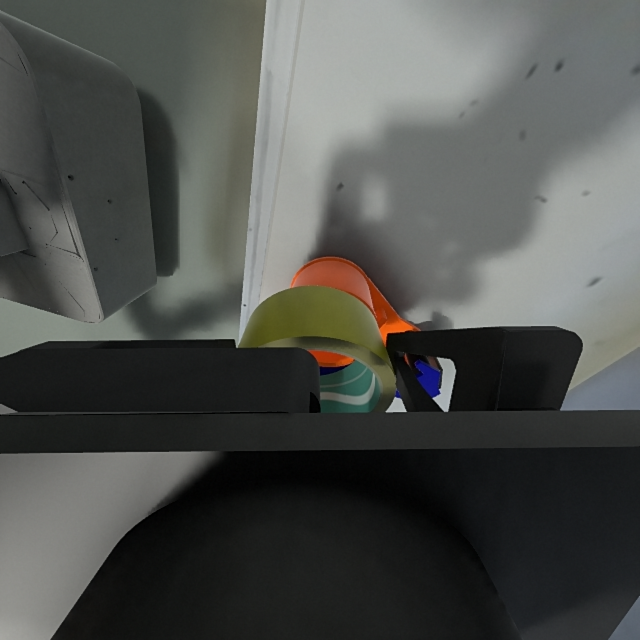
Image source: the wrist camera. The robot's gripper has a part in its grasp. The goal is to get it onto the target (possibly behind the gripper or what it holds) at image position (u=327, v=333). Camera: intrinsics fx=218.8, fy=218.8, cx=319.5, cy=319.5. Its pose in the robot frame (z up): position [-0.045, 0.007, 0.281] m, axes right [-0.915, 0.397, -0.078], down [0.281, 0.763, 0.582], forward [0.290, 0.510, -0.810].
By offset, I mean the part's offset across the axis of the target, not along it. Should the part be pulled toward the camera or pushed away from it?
pulled

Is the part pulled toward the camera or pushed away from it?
pushed

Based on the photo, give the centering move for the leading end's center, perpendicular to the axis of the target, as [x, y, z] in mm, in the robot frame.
[-10.3, 1.3, 0.0]

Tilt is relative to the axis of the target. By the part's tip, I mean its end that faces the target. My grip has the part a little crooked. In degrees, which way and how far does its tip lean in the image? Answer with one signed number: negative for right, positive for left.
5°

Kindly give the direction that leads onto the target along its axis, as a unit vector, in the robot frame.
[0.00, 0.00, -1.00]

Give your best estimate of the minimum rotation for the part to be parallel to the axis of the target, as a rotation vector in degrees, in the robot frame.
[4, 4, 0]

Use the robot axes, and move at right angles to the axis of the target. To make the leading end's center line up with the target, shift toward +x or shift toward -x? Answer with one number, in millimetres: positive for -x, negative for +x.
10.3
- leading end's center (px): (312,342)
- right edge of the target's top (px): (376,339)
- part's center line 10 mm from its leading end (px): (312,352)
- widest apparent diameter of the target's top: 100 px
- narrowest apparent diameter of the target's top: 78 px
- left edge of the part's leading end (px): (246,338)
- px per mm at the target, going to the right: 1.3
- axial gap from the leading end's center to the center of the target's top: 7.4 mm
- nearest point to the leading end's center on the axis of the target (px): (326,340)
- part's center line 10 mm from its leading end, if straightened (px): (311,352)
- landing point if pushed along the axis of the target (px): (313,336)
